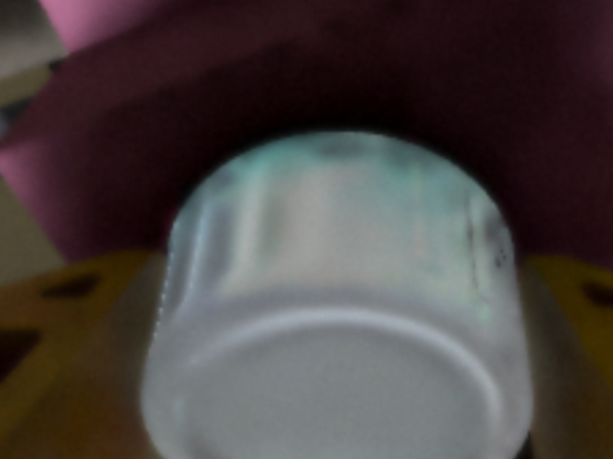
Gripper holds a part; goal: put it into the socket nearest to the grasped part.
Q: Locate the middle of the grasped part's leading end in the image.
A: (340, 269)

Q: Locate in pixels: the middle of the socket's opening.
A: (336, 273)

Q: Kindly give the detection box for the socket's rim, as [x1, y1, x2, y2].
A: [156, 119, 515, 400]

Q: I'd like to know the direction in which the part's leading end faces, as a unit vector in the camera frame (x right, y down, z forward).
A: [0.01, -0.48, 0.88]

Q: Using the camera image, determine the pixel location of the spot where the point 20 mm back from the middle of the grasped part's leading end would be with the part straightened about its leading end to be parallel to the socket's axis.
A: (337, 394)

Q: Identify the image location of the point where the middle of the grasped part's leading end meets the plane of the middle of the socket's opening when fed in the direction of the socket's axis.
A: (341, 254)

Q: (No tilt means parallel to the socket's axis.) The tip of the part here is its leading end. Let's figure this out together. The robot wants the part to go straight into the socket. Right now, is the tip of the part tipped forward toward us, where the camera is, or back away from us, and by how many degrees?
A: Forward toward us, 4 degrees.

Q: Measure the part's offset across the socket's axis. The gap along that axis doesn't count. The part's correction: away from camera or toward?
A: Away from the camera.

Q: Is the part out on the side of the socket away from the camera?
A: No

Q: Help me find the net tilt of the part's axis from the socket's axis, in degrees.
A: 4 degrees
